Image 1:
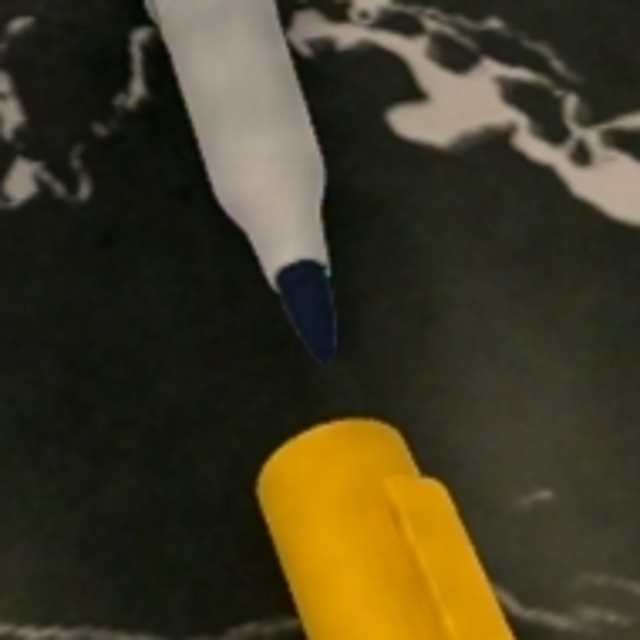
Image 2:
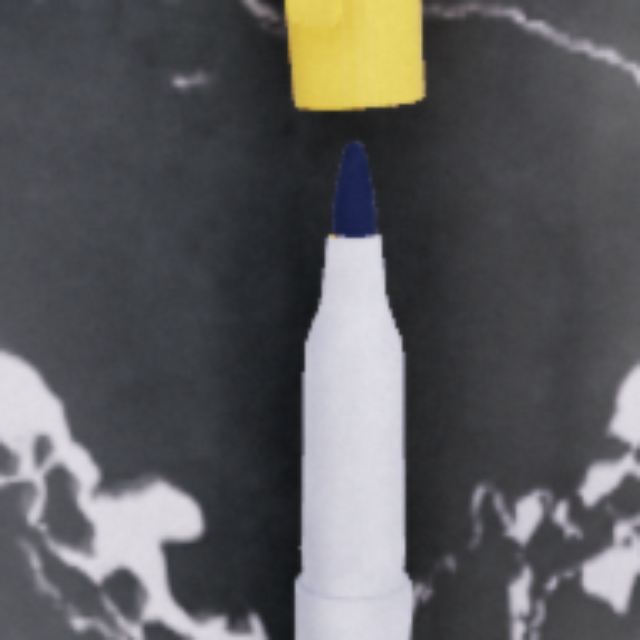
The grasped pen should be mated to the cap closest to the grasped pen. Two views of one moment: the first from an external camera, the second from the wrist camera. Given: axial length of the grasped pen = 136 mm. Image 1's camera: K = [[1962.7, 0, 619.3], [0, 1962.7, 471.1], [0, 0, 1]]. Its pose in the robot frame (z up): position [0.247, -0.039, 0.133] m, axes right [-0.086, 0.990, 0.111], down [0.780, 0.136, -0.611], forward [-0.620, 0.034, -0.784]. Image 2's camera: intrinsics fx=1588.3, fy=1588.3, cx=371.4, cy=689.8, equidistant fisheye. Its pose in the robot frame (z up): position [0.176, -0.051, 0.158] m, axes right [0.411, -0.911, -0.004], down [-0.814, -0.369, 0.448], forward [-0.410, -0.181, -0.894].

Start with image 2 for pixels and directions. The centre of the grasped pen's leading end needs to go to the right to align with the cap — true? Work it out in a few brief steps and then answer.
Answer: Leading end at (354, 141), cap at (359, 101)
Gap along the axis ≈ 2.3 mm
Pushed straight in, it lands at (352, 113)
Its miss has a component of 7.5 px to the left
Scale that way ≈ 12.37 px/mm
Offset = 7.5 / 12.37 = 0.6 mm
Answer: yes
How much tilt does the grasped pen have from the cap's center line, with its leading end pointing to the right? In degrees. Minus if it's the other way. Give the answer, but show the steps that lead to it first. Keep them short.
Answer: Leading end at (354, 141)
30 mm back along its center line: (353, 502)
If it were straight, that would be at (377, 496)
The difference has a component of 23.7 px to the left
At about 11.93 px/mm, that's 23.7 / 11.93 = 2.0 mm
Its back end leans asin(2.0 / 30) = 4° that way, so its leading end points to the right
Answer: 4
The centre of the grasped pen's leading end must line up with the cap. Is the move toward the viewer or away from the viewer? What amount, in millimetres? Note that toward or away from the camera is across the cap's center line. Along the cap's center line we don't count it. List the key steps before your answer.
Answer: Image 2: leading end at (354, 141), cap at (359, 101)
Image 1: leading end at (326, 359), cap at (332, 470)
Let g be the gap along the axis, d the offset away from image 2's camera, and s the offset to the right in image 2
s ≈ -0.6 mm
In image 2 it looks 3.2 mm out along the axis: 1.0 g - 0.1 d = 3.2
In image 1 it looks 7.0 mm out along the axis: 0.81 g - 0.58 d + 0.12 s = 7.0
Solving: g = 2.3 mm, d = -9.0 mm
Answer: away, 9.0 mm
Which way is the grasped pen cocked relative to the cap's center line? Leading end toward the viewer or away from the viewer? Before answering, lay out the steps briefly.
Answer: Leading end at (354, 141)
30 mm back along its center line: (353, 502)
If it were straight, that would be at (377, 496)
The difference has a component of 5.6 px toward the viewer
At about 4.07 px/mm, that's 5.6 / 4.07 = 1.4 mm
Its back end leans asin(1.4 / 30) = 3° that way, so its leading end points away from the viewer
Answer: away
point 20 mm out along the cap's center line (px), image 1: (250, 271)
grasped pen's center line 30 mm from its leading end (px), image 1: (230, 54)
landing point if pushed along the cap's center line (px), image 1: (337, 384)
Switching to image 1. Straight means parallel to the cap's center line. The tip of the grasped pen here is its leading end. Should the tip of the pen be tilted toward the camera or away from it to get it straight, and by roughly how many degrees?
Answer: Toward the camera, 2°
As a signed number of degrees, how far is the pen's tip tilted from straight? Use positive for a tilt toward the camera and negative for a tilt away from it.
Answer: -2°
